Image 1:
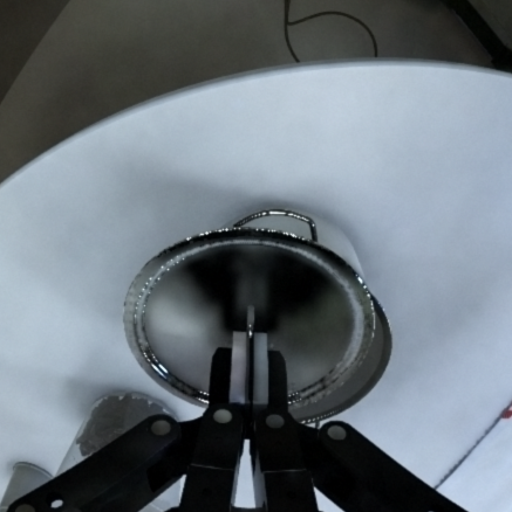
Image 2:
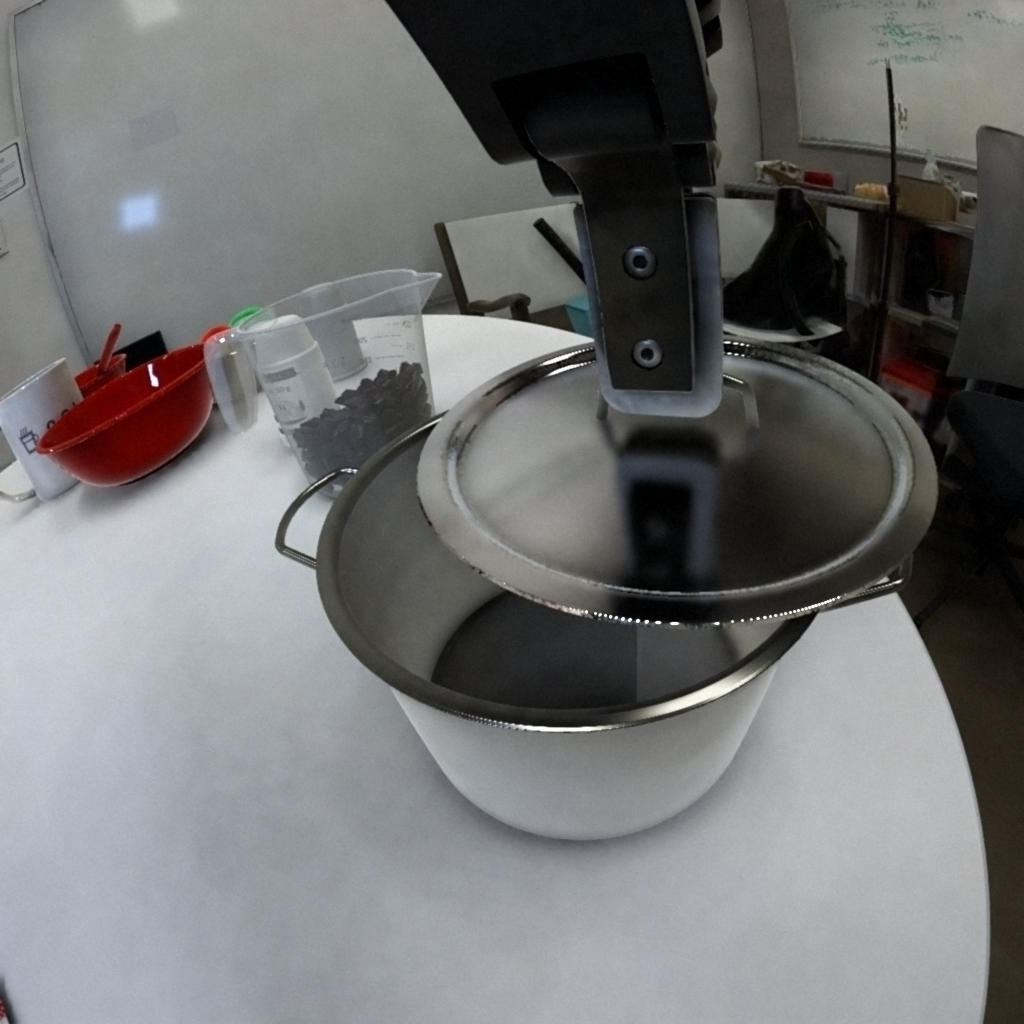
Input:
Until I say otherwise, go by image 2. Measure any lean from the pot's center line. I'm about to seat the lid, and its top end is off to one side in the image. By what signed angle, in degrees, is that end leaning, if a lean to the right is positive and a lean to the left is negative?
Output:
-3.2°
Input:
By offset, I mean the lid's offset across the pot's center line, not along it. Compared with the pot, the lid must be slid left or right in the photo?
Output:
Left
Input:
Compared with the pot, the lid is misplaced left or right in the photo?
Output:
Right
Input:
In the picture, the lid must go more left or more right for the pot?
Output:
More left
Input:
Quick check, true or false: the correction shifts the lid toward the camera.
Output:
True
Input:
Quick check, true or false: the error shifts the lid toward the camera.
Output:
False
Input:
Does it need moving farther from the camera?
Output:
No.
